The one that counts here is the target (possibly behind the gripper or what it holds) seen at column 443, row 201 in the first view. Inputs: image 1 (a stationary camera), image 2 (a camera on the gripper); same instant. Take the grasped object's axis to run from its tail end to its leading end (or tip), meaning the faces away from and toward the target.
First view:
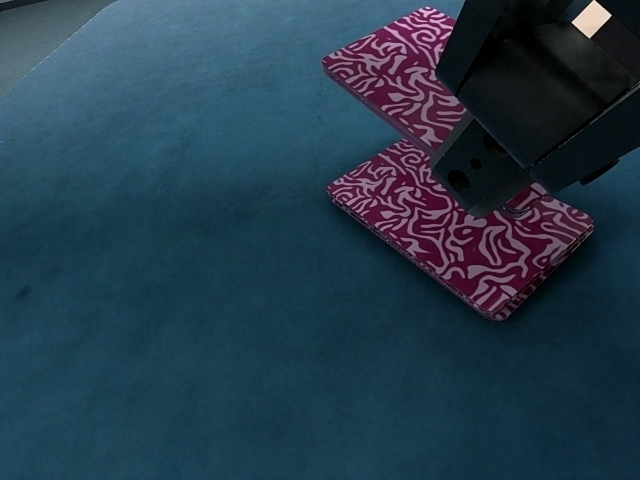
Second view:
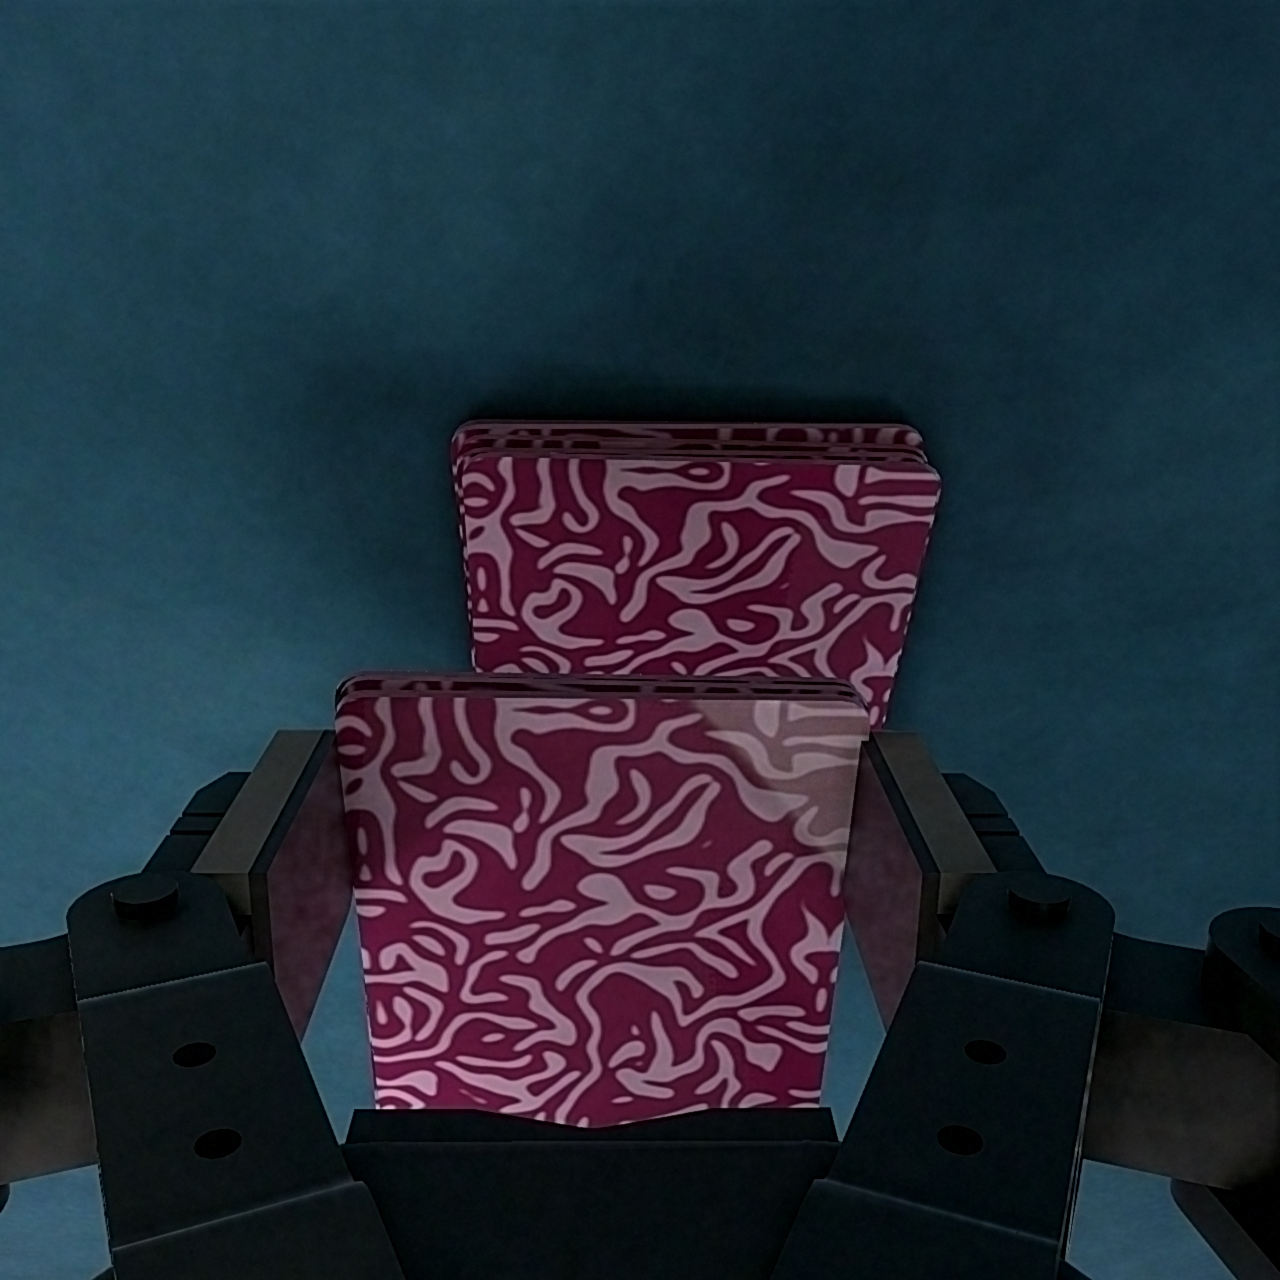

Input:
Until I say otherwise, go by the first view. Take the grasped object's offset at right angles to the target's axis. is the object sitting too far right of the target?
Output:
yes
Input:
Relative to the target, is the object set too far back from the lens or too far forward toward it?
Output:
Too far back from the lens, 13.5 mm.
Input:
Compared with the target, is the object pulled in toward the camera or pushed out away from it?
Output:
Pushed out
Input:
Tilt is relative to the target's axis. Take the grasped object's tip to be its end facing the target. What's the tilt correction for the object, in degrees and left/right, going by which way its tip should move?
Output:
11° right
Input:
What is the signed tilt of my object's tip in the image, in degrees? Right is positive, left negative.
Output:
-11°
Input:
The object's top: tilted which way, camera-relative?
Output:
Toward the camera.
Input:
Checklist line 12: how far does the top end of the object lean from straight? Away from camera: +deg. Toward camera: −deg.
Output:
-8°
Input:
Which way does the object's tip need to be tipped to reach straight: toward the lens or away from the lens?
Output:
Toward the lens, by 8°.
